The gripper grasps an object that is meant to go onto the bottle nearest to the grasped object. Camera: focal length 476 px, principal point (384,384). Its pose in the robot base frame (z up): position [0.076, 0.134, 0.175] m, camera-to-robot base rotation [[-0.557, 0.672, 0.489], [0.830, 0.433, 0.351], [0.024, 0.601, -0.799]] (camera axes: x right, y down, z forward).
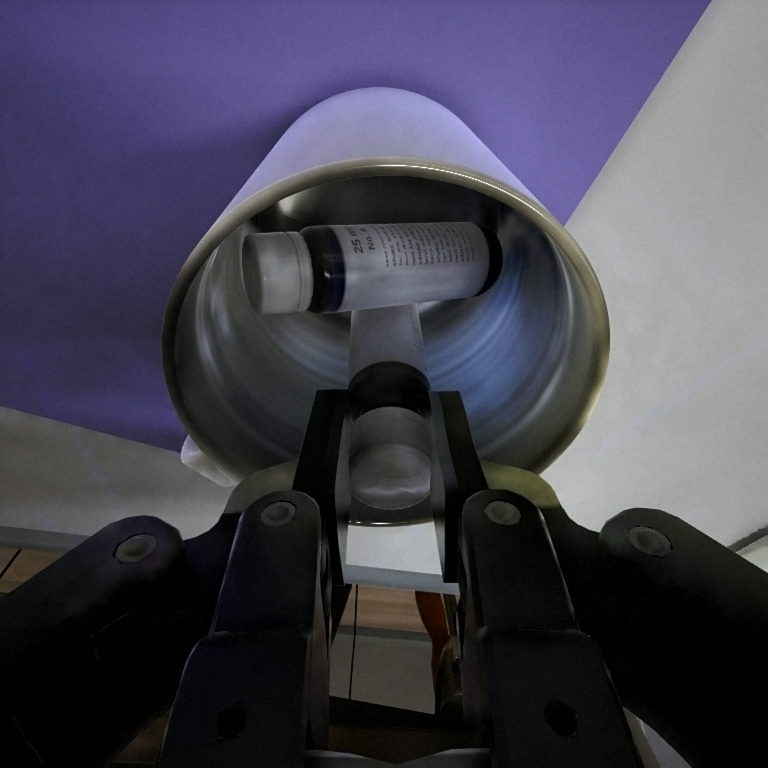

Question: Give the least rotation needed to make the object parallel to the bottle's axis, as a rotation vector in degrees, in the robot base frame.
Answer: [-3, 2, 0]
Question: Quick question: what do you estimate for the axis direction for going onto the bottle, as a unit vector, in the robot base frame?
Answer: [0.00, 0.00, -1.00]
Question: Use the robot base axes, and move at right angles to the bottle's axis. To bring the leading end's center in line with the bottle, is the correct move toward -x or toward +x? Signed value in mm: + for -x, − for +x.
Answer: -1.1
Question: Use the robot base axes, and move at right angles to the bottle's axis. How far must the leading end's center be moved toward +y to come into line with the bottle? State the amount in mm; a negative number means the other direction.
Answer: 1.1
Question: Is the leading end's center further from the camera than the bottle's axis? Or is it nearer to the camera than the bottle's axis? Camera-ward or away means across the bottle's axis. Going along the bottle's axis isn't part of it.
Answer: nearer
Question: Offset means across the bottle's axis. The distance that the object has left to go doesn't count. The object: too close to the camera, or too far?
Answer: Too close
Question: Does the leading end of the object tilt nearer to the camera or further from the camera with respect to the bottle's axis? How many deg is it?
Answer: 3 degrees further
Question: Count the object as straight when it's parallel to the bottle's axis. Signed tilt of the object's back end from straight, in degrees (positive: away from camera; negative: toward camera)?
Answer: -3°
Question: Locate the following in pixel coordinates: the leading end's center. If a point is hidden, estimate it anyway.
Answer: (390,440)
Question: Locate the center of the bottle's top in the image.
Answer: (390,429)
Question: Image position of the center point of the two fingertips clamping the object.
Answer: (389,426)
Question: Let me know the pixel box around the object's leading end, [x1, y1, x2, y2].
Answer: [347, 405, 433, 471]
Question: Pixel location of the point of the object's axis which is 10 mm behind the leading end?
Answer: (391,468)
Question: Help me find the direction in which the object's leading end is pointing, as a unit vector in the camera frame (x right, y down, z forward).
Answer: [0.00, -0.56, 0.83]
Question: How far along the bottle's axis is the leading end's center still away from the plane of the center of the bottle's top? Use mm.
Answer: 5.5 mm
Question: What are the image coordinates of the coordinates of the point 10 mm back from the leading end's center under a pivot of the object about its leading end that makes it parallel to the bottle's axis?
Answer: (391,470)
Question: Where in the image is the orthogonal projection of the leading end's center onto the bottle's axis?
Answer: (391,444)
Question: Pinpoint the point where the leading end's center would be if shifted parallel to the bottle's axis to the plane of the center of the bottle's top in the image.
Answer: (389,425)
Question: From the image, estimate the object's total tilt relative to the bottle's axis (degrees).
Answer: 3
